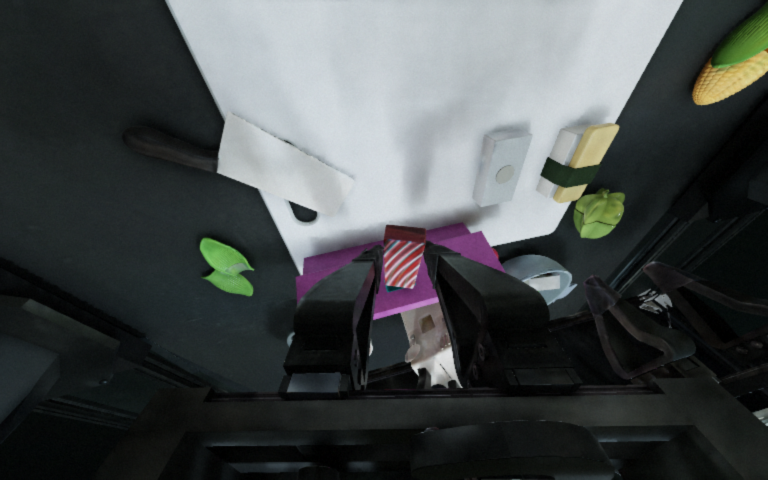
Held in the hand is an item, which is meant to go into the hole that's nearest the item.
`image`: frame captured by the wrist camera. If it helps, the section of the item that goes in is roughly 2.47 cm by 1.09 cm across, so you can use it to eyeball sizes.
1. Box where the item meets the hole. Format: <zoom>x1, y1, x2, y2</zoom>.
<zoom>330, 230, 430, 330</zoom>
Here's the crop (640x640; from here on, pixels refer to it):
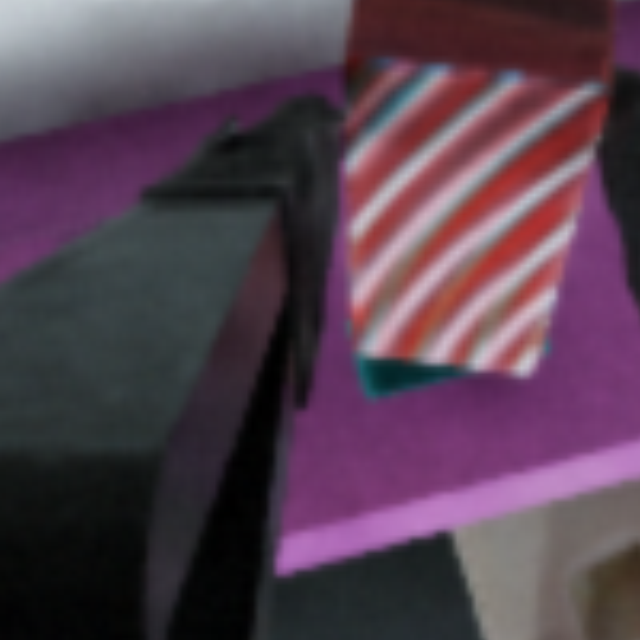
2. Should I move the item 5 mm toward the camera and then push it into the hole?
No. That move goes the wrong way. Twist the item 22.3° counterclockwise, as seen from its rear end. Shift the item 5 mm away from the camera. Then guide it straight in.
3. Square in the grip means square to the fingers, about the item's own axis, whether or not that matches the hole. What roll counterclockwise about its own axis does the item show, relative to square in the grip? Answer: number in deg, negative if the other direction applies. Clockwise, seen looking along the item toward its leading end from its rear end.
-8.8
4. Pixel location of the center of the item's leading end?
[446, 327]
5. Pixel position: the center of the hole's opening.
[447, 336]
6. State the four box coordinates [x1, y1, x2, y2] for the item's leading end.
[350, 279, 539, 377]
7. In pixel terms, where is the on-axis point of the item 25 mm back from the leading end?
[455, 250]
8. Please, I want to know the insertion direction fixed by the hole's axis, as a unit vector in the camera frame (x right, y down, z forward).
[0.04, 0.52, 0.85]
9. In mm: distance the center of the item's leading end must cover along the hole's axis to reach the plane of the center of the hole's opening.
Can't tell exactly at this size: about 1 to 24 mm. A closer look would settle it.
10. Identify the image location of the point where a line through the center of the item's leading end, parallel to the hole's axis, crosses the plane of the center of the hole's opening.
[444, 369]
